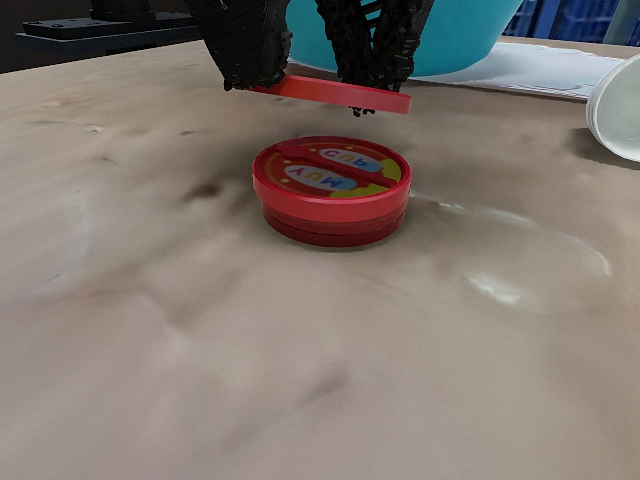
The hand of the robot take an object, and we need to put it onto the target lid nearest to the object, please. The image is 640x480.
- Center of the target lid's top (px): (332, 162)
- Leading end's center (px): (317, 99)
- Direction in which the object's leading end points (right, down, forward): [-0.14, 0.92, 0.36]
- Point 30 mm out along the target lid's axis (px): (337, 58)
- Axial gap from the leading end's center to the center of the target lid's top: 20.1 mm
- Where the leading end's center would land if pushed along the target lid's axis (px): (316, 167)

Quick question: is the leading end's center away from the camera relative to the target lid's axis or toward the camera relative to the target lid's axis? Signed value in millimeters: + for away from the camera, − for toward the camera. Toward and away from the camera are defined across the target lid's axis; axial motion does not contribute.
-4.3

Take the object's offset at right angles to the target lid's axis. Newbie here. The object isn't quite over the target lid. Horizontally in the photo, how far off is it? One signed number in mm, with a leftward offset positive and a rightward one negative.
+4.9 mm

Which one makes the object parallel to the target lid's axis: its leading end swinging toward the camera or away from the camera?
Away

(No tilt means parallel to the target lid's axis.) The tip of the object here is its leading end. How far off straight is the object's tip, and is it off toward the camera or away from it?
14°, toward the camera
